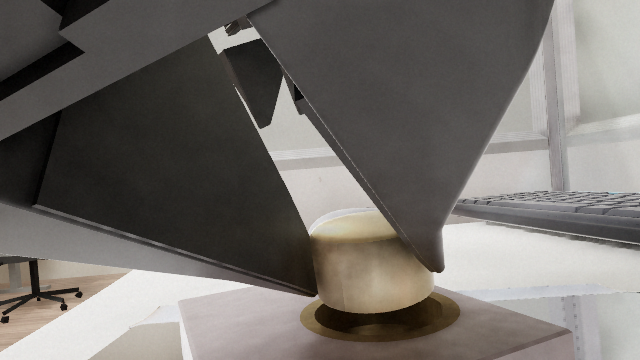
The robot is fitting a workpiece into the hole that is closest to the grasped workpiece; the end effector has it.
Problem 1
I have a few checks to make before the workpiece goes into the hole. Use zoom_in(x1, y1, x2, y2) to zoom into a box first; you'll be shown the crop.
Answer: zoom_in(240, 110, 490, 360)
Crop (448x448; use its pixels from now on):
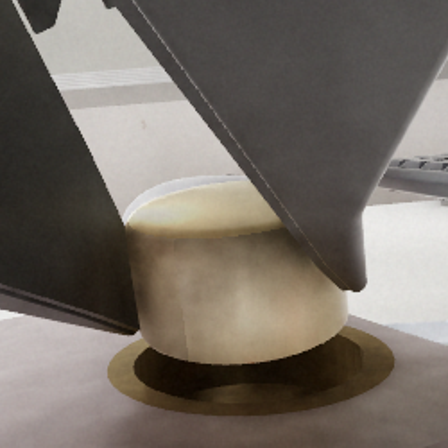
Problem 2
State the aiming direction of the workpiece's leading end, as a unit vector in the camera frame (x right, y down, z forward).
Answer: [0.14, 0.98, 0.13]
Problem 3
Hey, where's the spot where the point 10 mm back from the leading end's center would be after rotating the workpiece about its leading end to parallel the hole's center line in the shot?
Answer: (236, 247)
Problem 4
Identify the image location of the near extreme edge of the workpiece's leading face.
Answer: (246, 365)
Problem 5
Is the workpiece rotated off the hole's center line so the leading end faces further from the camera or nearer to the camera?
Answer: further
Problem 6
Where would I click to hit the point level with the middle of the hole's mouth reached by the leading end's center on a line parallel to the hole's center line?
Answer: (245, 358)
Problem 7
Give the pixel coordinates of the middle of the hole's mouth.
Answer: (246, 357)
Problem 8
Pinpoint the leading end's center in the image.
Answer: (242, 316)
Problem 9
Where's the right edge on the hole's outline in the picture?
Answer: (363, 351)
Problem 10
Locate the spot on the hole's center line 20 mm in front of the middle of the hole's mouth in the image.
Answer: (234, 220)
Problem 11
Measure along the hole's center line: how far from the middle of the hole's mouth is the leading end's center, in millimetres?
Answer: 6.2 mm
